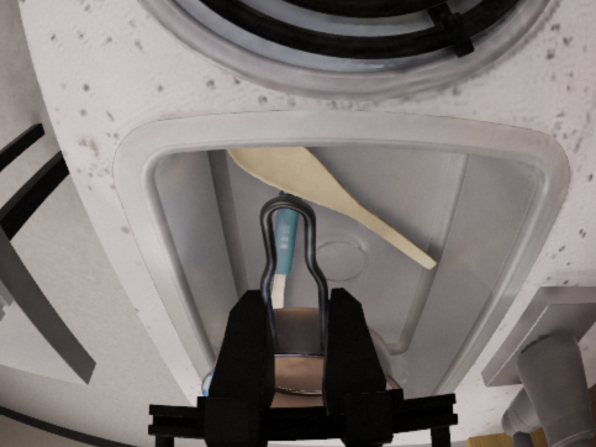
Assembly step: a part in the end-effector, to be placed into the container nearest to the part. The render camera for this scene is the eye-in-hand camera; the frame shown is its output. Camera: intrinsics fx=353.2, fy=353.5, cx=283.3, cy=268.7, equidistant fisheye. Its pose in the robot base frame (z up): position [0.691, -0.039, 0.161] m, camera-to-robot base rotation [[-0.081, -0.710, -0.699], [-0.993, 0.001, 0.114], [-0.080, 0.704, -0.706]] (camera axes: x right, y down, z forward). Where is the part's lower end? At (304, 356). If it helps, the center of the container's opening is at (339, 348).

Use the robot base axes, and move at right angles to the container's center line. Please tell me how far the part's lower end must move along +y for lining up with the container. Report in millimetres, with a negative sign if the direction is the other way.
-18.9
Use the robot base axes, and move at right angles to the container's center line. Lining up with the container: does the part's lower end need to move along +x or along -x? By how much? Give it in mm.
-x, 9.7 mm
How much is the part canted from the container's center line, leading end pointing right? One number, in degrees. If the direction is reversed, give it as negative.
0
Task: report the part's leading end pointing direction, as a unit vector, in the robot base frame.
[0.00, -0.01, -1.00]
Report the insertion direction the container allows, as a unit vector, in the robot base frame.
[0.00, 0.00, -1.00]
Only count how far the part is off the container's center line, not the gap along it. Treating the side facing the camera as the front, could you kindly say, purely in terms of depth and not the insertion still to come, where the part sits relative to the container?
In front of it
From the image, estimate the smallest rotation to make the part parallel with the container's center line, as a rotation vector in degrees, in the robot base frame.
[0, 0, 0]
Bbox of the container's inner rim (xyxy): [133, 153, 558, 421]
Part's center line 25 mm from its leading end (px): (301, 398)
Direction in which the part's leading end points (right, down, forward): [0.09, -0.70, 0.71]
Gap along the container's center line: 11.4 mm
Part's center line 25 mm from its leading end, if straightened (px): (302, 398)
